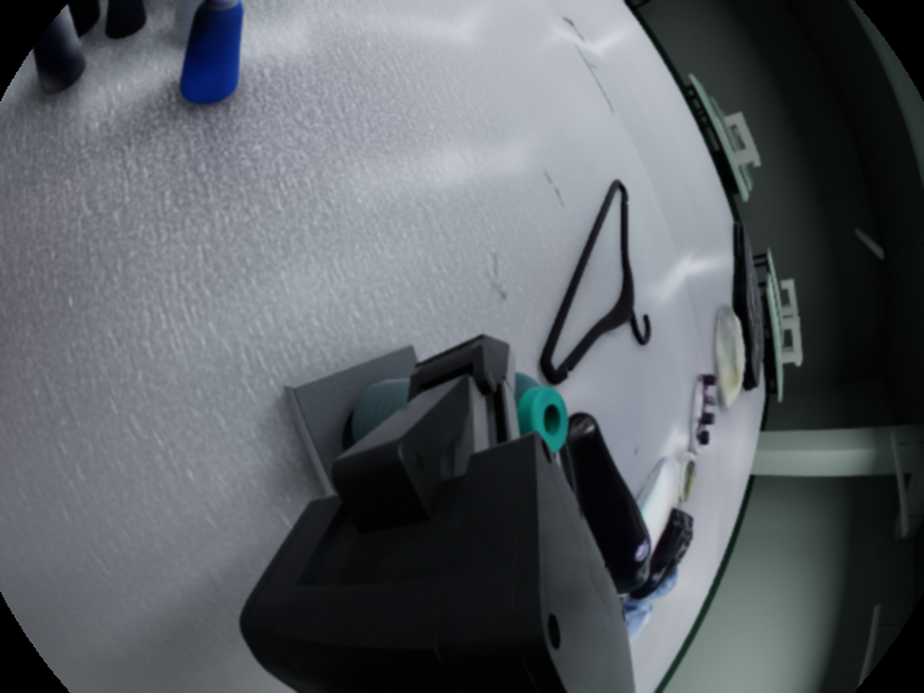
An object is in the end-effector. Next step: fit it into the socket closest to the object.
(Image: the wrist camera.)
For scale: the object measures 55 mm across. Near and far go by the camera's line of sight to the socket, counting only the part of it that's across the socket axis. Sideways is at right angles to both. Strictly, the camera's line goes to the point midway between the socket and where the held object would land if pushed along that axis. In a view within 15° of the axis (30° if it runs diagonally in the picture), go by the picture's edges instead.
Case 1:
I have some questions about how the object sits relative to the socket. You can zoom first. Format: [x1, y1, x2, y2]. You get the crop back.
[300, 250, 680, 630]
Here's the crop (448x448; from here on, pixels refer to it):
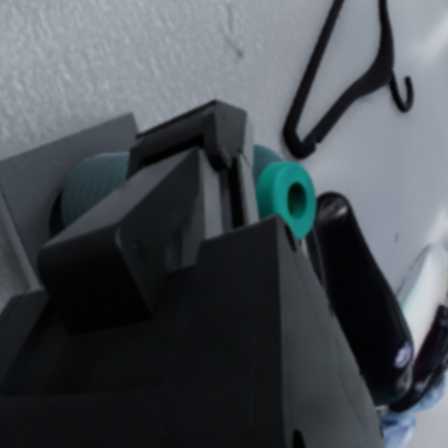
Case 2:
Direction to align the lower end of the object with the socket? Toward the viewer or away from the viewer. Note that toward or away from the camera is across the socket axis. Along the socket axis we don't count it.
away
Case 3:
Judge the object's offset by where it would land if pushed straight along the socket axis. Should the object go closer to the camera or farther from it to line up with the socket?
Farther
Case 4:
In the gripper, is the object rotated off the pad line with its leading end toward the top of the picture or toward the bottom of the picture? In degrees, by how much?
1 degree up
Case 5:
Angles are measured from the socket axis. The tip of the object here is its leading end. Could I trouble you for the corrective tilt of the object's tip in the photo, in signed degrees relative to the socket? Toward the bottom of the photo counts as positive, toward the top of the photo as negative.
-8°
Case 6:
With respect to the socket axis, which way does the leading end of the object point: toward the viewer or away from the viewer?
toward
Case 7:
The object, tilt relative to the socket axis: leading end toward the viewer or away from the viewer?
toward
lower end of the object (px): (106, 207)
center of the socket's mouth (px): (101, 224)
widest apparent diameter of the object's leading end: 105 px
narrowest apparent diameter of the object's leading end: 88 px
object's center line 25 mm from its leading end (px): (135, 207)
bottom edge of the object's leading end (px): (96, 259)
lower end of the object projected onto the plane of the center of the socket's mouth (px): (98, 205)
